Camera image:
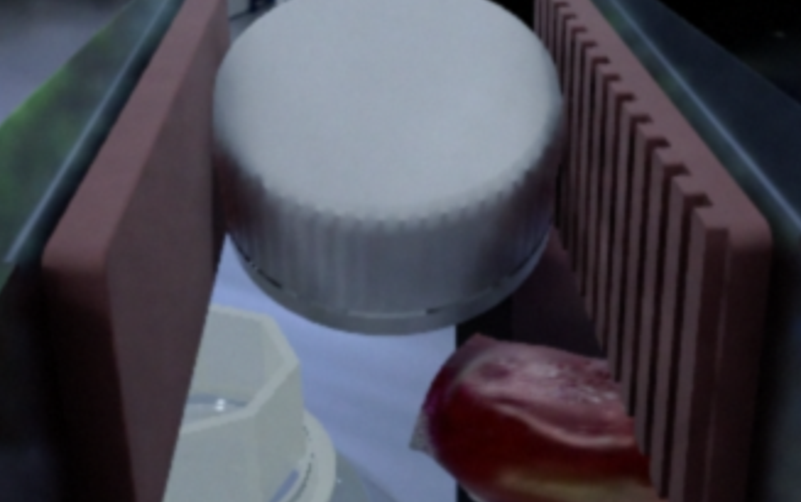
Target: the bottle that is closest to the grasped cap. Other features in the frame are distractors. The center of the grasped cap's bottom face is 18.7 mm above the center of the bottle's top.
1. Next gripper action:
Tilt the grasped cap's upper end 2° right and 23° away from the camera, pivoting on its leading end. Shift the grasped cap 22 mm left and 4 mm away from the camera. Then push it straight on.

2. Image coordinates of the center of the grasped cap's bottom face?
(388, 200)

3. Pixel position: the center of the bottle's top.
(176, 364)

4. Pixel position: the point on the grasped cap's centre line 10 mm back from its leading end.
(387, 124)

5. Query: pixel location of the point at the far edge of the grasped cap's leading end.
(366, 89)

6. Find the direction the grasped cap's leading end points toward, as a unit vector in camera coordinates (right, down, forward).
[0.02, 0.67, 0.74]

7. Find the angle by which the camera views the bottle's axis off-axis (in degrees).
57

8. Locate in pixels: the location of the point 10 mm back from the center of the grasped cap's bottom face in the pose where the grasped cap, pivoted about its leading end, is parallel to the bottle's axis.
(385, 99)

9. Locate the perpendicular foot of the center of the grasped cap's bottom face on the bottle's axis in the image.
(155, 198)
